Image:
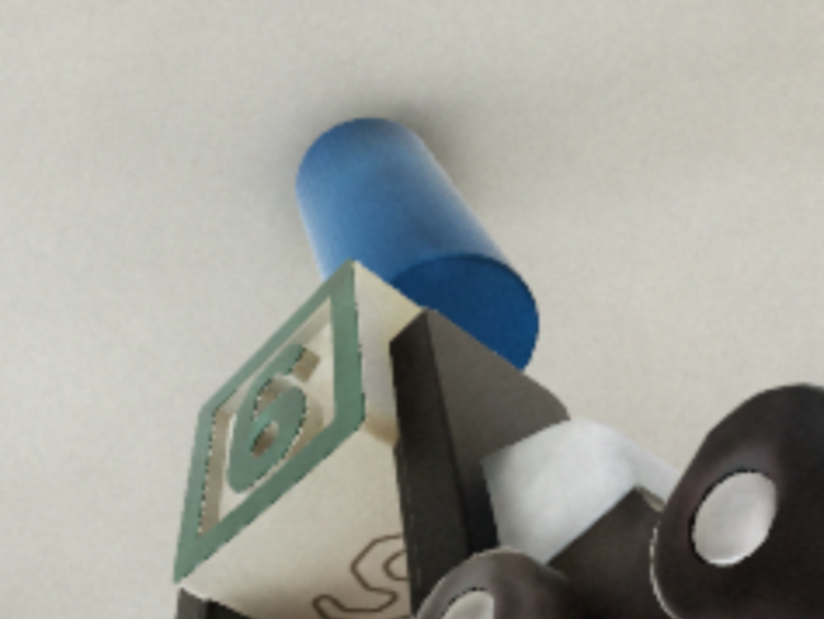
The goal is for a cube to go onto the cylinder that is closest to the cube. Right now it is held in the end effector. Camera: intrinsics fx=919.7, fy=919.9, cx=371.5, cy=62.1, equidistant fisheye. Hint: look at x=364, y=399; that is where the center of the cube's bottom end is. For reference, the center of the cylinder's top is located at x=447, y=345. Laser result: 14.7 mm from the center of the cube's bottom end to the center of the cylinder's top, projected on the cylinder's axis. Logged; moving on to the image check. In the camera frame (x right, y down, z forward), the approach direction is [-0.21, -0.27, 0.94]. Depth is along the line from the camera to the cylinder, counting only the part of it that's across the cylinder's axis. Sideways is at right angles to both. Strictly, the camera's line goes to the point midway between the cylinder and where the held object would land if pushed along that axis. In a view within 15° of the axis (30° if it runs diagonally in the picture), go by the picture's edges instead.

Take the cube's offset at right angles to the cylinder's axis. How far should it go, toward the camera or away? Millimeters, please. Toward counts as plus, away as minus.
-9 mm
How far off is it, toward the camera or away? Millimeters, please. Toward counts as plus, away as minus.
+9 mm
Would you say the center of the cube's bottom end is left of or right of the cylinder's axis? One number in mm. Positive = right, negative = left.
-13
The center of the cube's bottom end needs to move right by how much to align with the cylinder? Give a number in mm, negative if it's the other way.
13
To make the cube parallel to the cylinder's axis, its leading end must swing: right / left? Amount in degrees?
left, 8°
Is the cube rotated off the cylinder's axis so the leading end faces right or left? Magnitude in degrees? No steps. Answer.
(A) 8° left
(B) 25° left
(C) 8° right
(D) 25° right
C
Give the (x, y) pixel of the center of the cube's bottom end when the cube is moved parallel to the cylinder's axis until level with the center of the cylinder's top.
x=343, y=337
